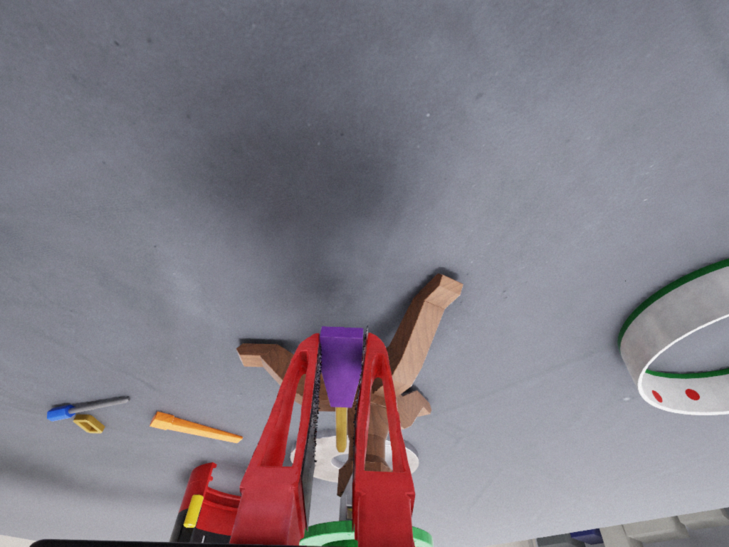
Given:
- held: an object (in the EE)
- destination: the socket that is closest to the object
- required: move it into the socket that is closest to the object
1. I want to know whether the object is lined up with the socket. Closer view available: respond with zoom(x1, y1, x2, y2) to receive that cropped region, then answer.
zoom(250, 370, 420, 540)
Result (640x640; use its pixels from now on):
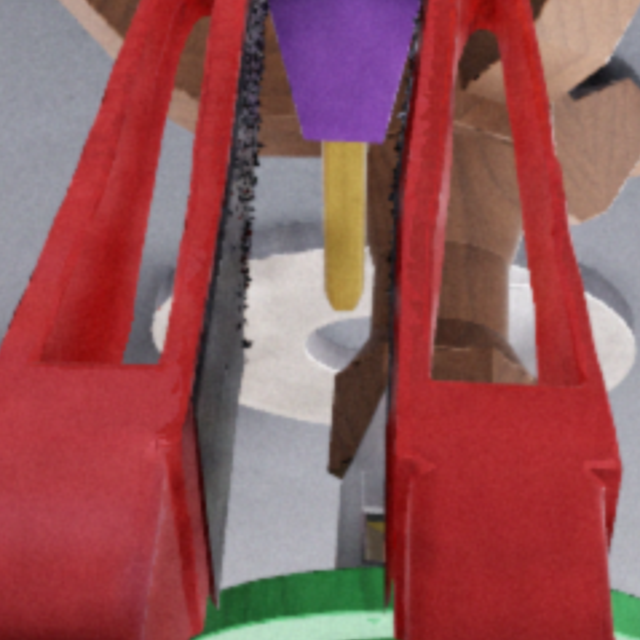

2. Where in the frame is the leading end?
[344, 296]

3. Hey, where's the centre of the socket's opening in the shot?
[385, 536]

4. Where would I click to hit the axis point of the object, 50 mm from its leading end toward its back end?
[345, 24]

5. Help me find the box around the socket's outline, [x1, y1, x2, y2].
[362, 511, 407, 562]

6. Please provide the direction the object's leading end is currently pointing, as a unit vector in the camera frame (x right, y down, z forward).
[-0.03, 0.83, 0.56]

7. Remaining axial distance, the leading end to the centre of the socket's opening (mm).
Can't tell exactly from nearly end-on: about 15 to 40 mm. A look from the side would help.

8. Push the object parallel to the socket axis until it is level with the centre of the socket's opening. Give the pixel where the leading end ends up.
[353, 396]

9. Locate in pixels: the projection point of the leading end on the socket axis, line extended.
[379, 449]

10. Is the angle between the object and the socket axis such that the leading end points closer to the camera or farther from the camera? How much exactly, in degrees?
closer, 11°

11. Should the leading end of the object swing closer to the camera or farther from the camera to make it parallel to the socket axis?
farther

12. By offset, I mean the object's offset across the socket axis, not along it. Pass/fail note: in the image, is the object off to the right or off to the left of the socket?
Off to the left

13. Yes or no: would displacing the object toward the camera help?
Yes

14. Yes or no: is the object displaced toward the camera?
No

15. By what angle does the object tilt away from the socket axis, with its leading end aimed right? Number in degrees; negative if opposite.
-3

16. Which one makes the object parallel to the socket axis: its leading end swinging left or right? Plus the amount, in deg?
right, 3°
